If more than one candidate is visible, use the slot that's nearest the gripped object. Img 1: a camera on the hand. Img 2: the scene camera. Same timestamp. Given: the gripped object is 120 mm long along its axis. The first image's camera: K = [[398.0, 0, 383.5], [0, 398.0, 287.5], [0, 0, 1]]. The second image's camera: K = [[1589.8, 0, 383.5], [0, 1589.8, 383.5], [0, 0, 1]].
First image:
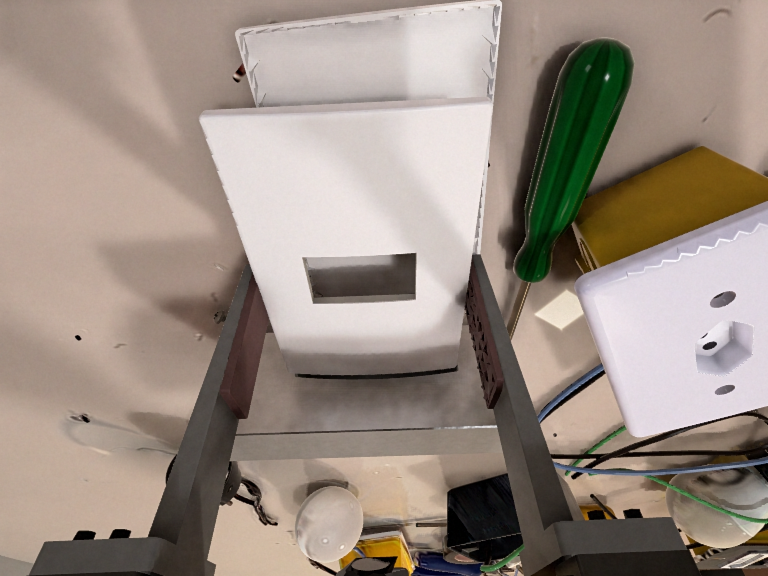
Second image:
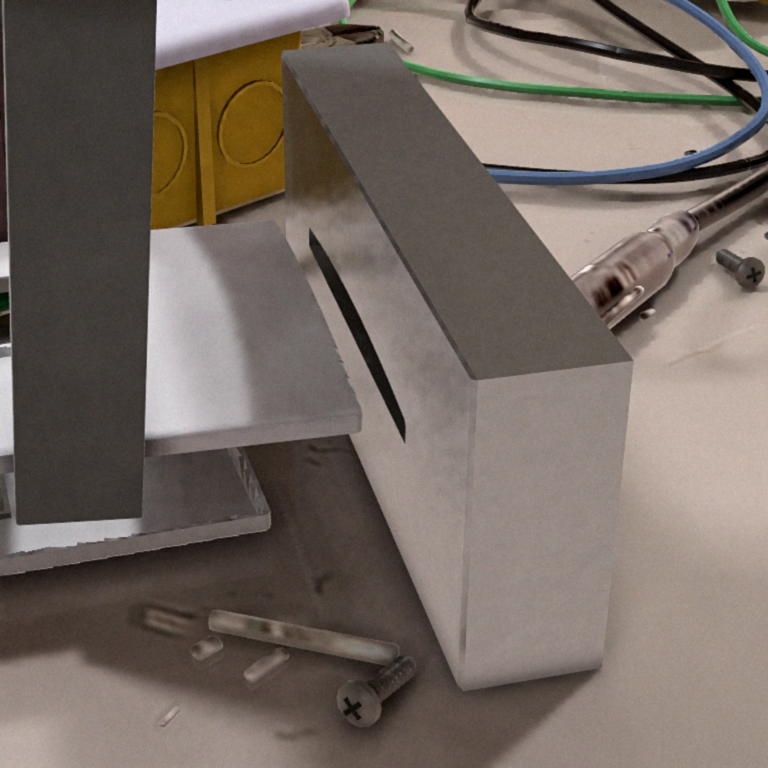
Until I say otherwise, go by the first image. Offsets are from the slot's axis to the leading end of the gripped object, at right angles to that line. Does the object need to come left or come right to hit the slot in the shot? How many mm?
Right, 1.9 mm
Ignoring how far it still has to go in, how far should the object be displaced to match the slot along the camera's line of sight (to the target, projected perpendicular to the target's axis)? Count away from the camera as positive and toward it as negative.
+3.7 mm
